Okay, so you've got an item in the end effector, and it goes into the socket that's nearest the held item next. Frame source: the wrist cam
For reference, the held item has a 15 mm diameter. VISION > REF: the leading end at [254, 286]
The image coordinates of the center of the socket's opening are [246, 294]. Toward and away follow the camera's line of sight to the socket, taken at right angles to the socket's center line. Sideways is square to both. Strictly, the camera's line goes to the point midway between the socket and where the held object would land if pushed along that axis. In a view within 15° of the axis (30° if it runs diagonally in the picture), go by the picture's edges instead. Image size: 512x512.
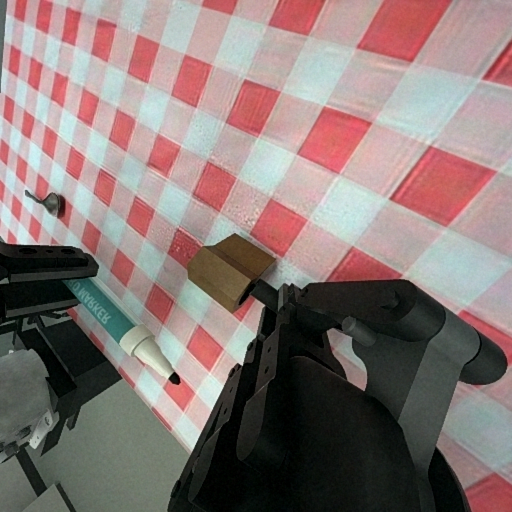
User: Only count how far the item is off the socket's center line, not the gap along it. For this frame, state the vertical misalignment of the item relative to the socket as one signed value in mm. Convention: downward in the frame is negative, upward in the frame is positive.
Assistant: +8.7 mm
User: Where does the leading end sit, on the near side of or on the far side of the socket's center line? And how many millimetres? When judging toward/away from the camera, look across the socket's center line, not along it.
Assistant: Unclear from this view: probably between 18.0 mm to the near side and 2.0 mm to the near side. A closer look or another angle would help.
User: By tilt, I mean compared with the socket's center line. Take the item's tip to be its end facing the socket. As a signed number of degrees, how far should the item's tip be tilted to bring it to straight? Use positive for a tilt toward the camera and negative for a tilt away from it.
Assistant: -16°
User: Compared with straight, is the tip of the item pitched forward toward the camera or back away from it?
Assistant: The tip is pitched forward toward the camera.
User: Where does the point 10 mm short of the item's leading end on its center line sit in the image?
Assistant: [265, 293]
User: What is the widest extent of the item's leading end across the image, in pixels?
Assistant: 20
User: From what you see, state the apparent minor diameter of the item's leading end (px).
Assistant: 2
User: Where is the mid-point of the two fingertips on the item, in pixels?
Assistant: [283, 306]
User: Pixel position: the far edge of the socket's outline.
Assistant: [249, 295]
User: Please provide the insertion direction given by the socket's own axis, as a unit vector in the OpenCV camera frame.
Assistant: [-0.80, -0.53, 0.28]
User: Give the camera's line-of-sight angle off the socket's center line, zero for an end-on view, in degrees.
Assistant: 78
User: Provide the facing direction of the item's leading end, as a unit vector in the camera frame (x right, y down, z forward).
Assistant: [-0.82, -0.58, 0.01]
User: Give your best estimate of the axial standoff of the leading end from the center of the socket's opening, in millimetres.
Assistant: 2.5
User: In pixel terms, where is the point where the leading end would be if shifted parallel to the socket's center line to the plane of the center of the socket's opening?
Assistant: [252, 284]
